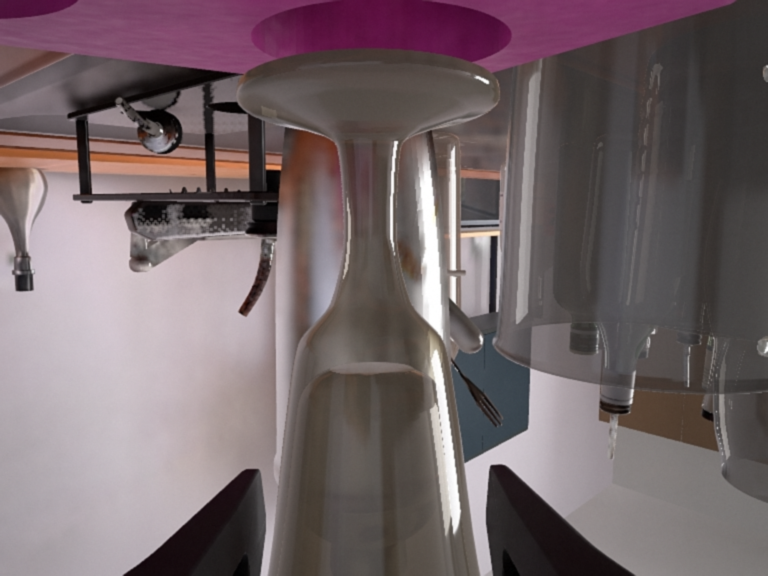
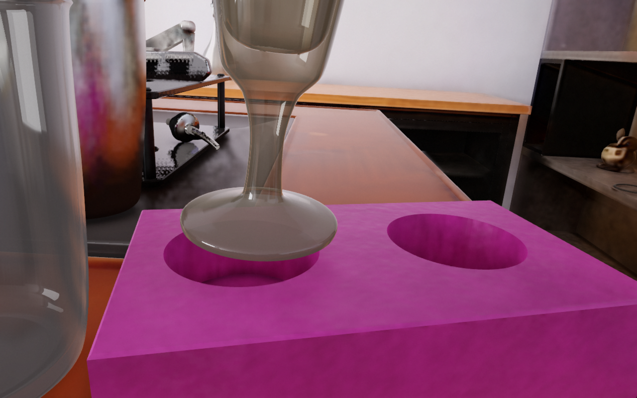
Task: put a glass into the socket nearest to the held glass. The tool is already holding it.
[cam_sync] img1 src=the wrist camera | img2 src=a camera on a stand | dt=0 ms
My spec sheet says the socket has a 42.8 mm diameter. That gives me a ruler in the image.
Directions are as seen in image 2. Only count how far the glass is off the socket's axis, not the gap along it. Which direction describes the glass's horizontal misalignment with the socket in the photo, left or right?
Right
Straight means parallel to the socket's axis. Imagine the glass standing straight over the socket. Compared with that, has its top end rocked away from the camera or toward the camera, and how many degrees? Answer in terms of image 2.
Toward the camera, 4 degrees.
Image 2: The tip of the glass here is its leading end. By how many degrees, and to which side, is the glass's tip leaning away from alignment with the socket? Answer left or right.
2 degrees, left
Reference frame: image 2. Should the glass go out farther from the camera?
Yes
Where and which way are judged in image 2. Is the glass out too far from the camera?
No
